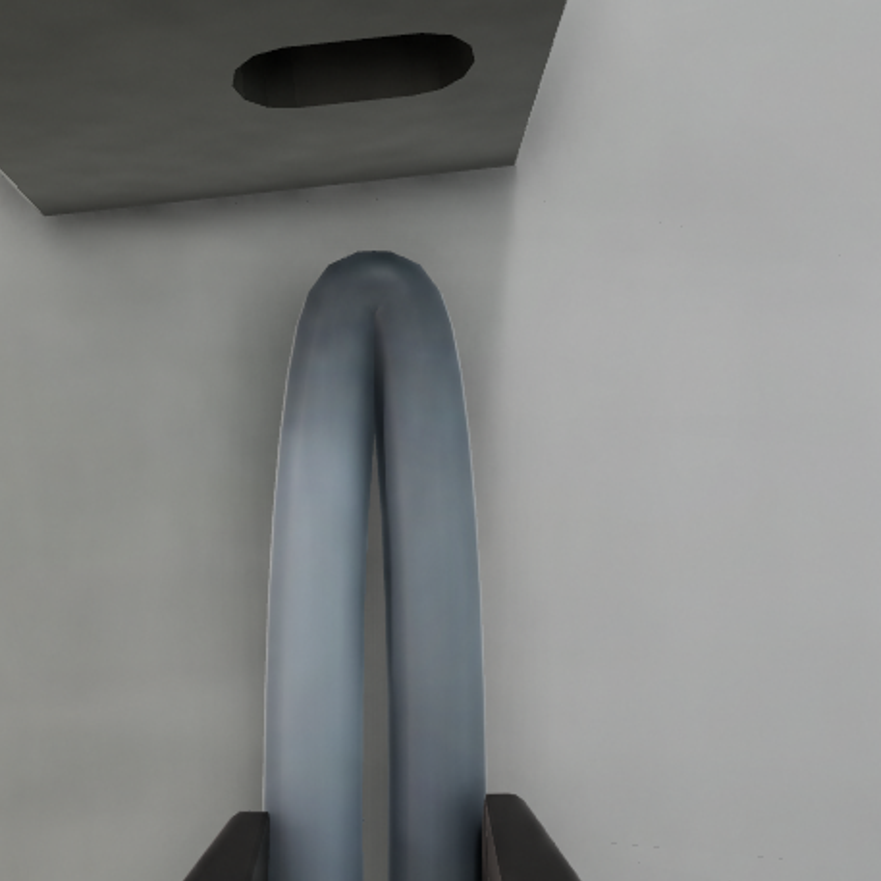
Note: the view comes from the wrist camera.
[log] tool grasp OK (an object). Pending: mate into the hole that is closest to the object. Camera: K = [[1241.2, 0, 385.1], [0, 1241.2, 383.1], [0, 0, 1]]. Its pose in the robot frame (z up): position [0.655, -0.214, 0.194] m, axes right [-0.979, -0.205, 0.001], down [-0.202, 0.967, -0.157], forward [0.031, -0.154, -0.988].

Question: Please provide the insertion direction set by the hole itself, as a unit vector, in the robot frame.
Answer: [0.31, -0.95, 0.00]

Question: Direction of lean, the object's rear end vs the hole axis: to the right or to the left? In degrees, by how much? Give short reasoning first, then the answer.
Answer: Leading end at (374,252)
50 mm back along its center line: (374,784)
If it were straight, that would be at (434,778)
The difference has a component of 59.6 px to the left
At about 10.99 px/mm, that's 59.6 / 10.99 = 5.4 mm
Its rear end leans asin(5.4 / 50) = 6° that way, so its leading end points to the right
Answer: 6° left

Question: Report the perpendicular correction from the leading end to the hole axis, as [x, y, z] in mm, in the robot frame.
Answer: [0.0, 0.0, 0.6]

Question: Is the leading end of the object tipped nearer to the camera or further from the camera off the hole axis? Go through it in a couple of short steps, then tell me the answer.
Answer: If it were straight, the object would be seen about 75° from end-on
It's seen about 72° from end-on
Its rear end leans 75 - 72 = 3° nearer to the camera, so its leading end points further from the camera
Answer: further

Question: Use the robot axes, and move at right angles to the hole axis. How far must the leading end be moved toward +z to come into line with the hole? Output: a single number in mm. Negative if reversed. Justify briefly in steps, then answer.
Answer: Move to the right ≈ 0.0 mm, along [-0.95, -0.31, 0.02]
Move further from the camera ≈ -0.6 mm, along [-0.02, -0.01, -1.00]
z: 0.0 × 0.02 + -0.6 × -1.0 = 0.6 mm
Answer: +0.6

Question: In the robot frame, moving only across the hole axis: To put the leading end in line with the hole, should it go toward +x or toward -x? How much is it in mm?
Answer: 0.0 mm

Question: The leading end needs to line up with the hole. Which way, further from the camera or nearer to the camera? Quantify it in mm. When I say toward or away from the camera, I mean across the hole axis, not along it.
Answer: 0.6 mm nearer

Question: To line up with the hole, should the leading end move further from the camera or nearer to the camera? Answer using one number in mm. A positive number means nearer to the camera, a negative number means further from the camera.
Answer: +0.6

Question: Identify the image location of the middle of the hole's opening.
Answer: (353,72)

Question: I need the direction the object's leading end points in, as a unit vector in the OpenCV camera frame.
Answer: [0.00, -0.98, 0.20]

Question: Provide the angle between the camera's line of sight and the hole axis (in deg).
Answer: 67

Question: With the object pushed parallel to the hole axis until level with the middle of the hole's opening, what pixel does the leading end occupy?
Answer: (353,75)

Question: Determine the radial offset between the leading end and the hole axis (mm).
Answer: 0.6
